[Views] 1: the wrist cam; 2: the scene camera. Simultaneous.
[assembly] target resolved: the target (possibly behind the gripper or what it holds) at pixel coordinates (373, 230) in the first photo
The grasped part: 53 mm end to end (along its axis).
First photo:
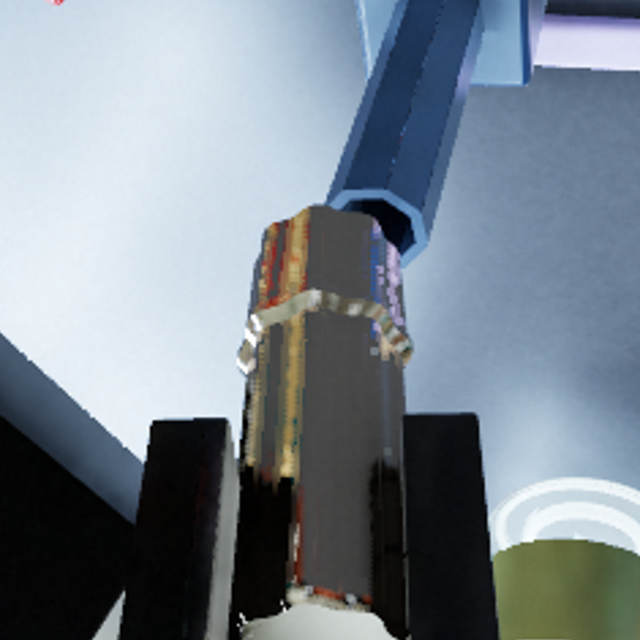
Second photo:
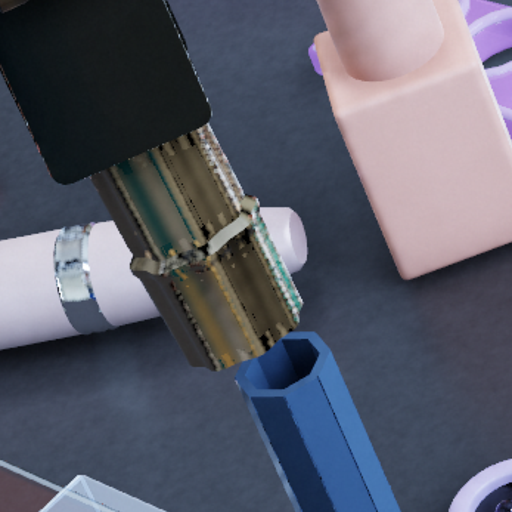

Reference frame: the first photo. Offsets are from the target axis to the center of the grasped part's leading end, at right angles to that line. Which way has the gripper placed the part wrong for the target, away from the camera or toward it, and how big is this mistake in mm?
Toward the camera, 2 mm.

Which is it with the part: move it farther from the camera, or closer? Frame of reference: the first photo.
Move it farther from the camera, 2 mm.

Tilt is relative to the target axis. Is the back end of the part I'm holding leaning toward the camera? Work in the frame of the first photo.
Yes.

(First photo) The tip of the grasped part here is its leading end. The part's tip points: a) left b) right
a

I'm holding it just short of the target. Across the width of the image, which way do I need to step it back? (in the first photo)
To the right.
